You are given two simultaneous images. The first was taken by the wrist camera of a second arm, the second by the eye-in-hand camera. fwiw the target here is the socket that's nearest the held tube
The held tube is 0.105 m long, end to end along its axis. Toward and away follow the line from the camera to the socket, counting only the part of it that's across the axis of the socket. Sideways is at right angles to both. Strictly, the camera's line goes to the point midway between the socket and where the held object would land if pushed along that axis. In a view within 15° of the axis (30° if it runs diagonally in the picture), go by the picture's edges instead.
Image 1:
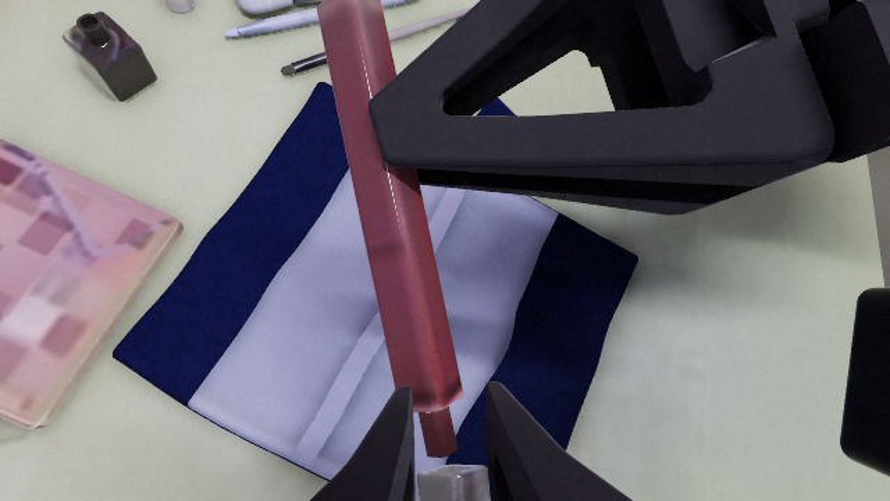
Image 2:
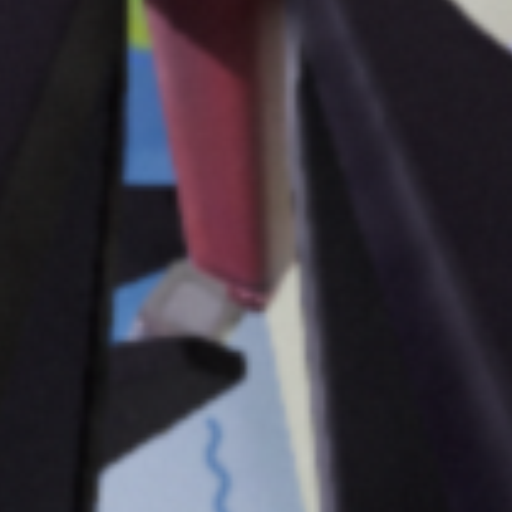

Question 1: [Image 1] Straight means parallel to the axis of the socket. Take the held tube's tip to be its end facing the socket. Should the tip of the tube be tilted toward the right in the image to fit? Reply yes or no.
no
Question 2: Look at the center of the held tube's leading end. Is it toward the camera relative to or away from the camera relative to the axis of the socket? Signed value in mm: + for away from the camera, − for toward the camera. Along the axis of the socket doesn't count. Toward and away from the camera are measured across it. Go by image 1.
7.9
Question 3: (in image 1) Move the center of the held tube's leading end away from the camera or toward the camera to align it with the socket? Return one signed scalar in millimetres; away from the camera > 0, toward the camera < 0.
-7.9
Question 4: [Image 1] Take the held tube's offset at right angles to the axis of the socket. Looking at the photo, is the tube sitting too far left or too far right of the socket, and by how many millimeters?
Too far left, 1.9 mm
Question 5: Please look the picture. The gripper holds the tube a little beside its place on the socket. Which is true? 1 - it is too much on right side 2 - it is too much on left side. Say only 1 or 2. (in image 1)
2
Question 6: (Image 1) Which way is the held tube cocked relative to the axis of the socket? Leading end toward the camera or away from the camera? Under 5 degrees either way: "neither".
away
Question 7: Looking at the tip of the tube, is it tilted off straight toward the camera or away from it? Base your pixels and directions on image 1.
Away
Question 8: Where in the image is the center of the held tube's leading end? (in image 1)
(442, 451)
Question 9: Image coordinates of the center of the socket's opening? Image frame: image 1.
(452, 469)
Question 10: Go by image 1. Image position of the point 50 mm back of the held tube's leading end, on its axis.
(398, 236)
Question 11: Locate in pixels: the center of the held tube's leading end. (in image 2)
(252, 289)
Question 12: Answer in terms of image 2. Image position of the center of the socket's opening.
(192, 310)
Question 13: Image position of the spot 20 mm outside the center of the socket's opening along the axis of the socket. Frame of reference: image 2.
(220, 256)
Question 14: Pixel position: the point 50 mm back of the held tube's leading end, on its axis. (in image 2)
(231, 65)
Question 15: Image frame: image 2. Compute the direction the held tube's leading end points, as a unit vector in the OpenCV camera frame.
[0.10, 0.62, 0.78]
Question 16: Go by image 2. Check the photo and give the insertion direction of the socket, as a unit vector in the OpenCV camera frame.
[-0.14, 0.52, 0.84]
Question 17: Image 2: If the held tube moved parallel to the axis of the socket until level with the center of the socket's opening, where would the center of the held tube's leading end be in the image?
(248, 296)
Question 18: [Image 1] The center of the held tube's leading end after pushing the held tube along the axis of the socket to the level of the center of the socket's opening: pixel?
(443, 464)
